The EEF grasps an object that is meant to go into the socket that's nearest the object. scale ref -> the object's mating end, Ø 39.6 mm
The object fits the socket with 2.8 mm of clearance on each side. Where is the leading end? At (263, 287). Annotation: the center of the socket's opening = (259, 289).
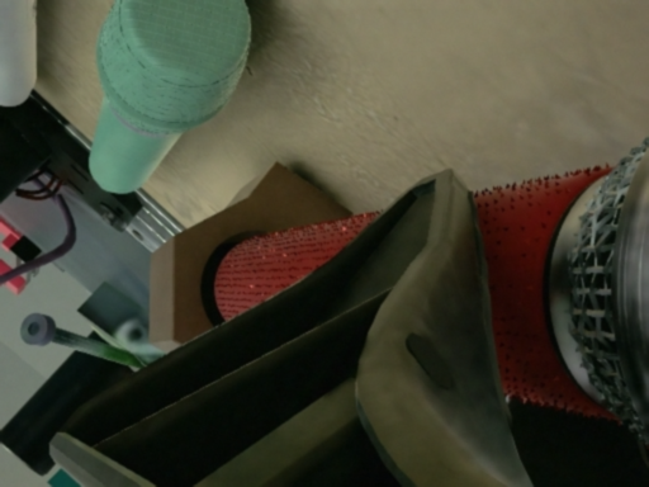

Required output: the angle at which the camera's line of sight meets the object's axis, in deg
17.6
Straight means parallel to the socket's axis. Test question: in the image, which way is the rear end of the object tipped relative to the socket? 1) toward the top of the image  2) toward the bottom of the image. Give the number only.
2
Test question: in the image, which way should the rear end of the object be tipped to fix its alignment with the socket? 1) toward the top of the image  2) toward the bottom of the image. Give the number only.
1
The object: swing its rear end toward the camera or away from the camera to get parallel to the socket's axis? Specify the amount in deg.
1.4° away
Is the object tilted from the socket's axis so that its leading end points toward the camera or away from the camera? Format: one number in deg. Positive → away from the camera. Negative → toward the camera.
1.4
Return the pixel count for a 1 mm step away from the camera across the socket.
2.5
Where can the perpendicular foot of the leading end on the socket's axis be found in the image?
(261, 288)
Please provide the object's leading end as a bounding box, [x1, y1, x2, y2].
[213, 237, 309, 337]
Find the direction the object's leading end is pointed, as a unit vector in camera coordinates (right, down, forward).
[-0.38, 0.05, 0.92]
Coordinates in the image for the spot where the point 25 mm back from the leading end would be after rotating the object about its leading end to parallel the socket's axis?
(285, 281)
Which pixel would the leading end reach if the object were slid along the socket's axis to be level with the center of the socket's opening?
(261, 288)
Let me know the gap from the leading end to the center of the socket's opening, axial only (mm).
2.3
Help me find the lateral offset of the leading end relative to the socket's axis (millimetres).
0.8
